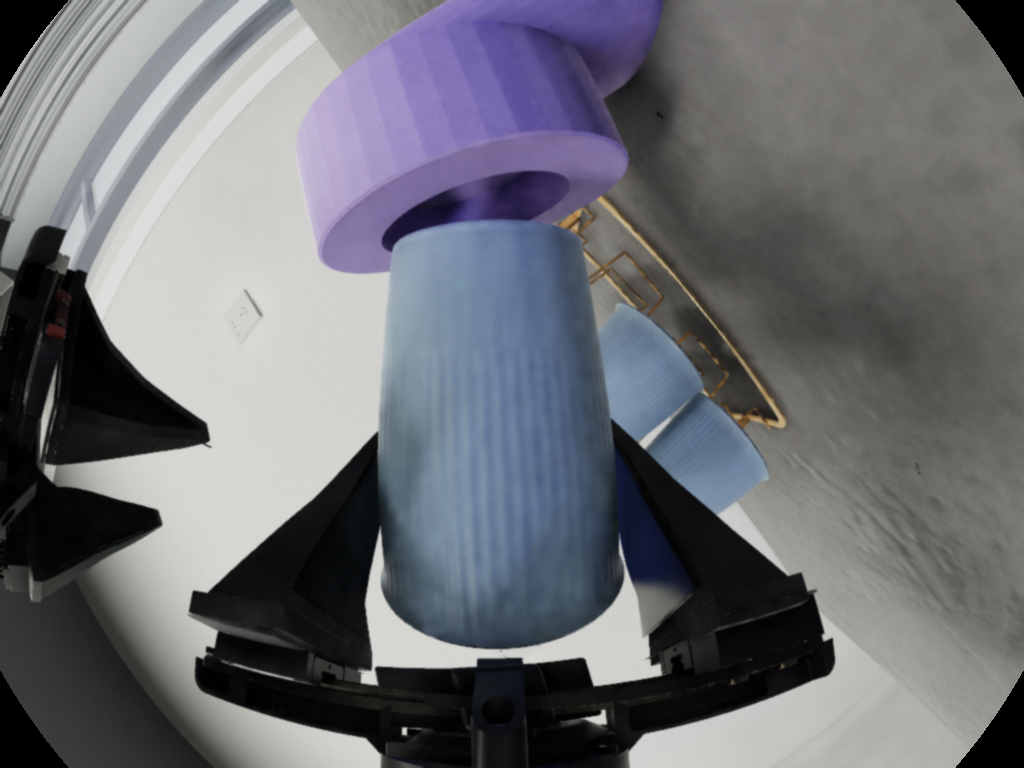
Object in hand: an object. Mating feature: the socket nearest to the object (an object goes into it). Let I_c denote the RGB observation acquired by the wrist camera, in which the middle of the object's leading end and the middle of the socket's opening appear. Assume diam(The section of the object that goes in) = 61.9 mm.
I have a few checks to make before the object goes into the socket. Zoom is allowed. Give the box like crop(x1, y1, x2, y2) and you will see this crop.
crop(310, 0, 940, 630)
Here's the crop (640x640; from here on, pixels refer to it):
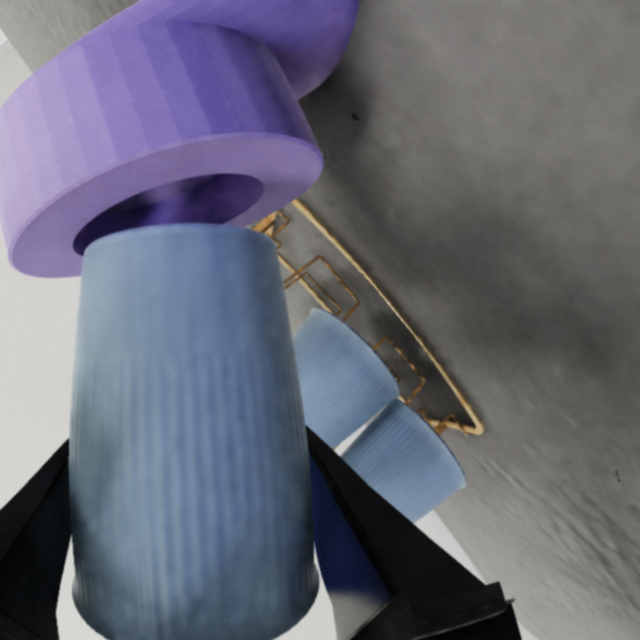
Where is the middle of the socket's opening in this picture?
(169, 220)
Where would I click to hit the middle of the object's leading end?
(180, 247)
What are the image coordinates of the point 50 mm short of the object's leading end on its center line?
(186, 412)
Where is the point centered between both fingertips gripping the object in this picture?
(190, 438)
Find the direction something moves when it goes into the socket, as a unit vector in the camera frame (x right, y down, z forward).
[-0.31, -0.94, -0.12]
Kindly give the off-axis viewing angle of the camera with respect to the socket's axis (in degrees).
73°
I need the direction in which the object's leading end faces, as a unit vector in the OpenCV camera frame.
[-0.04, -0.99, -0.12]
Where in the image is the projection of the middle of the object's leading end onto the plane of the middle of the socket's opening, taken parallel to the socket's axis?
(169, 216)
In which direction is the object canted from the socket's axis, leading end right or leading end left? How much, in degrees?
Right, 16°
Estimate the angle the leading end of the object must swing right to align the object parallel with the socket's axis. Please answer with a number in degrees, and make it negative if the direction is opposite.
-16
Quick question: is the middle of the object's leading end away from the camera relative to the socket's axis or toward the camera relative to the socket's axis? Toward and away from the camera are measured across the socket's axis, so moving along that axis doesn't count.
Toward
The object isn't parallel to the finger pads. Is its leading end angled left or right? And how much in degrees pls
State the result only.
Left, 1°
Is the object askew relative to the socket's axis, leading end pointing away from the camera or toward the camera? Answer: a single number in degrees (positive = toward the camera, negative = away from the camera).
0
